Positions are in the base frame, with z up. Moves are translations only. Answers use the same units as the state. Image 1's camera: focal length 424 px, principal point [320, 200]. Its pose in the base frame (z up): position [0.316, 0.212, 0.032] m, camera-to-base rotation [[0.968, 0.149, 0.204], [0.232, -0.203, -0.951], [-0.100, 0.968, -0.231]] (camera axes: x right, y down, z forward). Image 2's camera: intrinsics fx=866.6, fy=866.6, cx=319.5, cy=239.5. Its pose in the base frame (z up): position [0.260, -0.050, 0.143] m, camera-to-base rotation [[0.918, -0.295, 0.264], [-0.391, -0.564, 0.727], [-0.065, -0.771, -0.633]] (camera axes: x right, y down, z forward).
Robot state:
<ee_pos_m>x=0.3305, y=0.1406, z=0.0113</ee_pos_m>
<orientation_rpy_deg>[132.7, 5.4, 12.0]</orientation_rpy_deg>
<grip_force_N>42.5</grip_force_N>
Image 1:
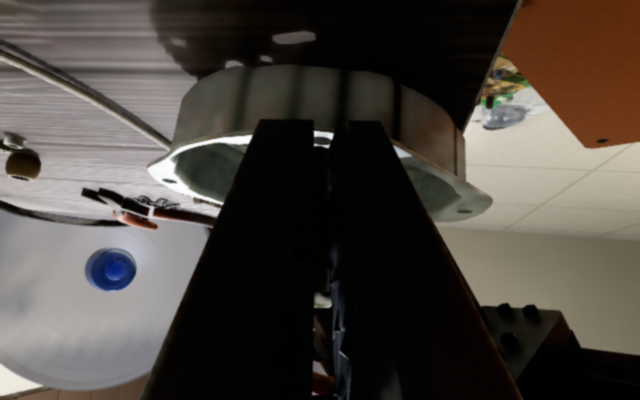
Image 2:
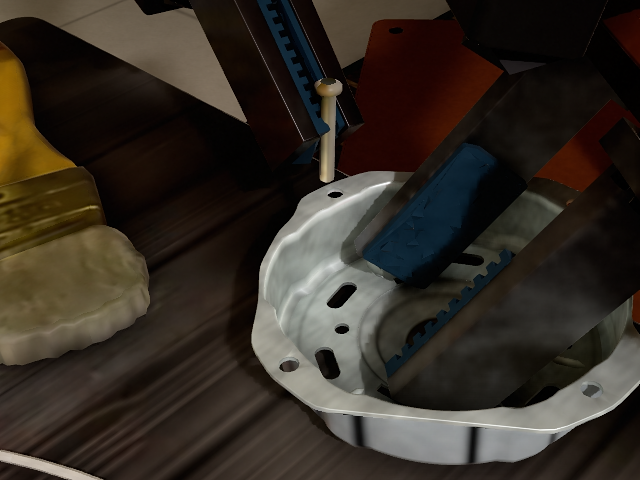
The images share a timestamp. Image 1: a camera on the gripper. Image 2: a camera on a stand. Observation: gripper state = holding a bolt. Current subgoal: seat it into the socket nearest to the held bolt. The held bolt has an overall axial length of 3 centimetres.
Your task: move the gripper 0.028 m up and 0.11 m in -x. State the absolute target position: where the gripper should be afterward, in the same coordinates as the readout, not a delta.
x=0.2205, y=0.1406, z=0.0393

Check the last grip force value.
42.5 N

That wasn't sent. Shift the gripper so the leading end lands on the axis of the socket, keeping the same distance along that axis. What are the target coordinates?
x=0.3315, y=0.1374, z=0.0113
